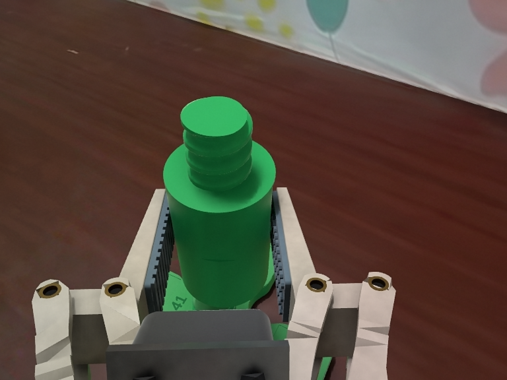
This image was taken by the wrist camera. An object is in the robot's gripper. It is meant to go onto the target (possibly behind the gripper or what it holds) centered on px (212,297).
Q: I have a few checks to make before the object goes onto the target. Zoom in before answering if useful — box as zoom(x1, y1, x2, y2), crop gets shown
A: zoom(100, 120, 350, 370)
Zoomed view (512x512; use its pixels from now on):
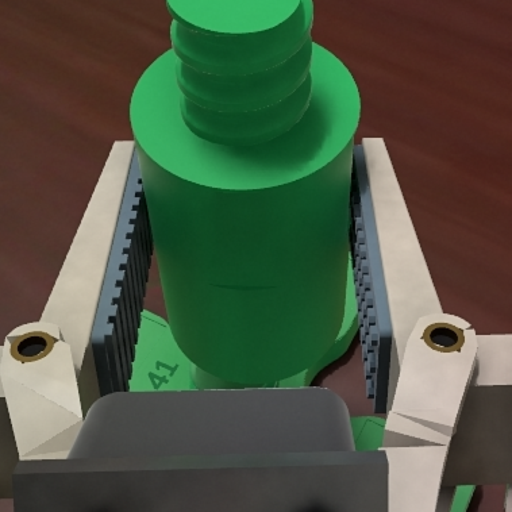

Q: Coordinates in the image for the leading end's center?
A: (256, 303)

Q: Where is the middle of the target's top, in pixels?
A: (230, 363)

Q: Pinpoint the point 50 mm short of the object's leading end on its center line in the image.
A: (249, 163)

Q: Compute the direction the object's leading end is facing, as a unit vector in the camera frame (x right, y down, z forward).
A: [-0.02, 0.68, 0.73]

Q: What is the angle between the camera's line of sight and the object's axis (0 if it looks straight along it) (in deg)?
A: 33 degrees

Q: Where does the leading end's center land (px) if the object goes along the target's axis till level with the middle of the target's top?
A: (262, 359)

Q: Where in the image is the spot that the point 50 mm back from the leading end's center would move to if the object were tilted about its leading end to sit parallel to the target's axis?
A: (242, 163)

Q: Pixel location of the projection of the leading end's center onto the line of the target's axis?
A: (221, 306)

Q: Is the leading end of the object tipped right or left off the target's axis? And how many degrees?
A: Left, 2 degrees

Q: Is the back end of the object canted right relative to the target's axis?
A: Yes

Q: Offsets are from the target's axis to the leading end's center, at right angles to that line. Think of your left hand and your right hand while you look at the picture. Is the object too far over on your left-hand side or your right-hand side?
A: It's too far over on the right-hand side.

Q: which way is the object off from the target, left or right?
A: right
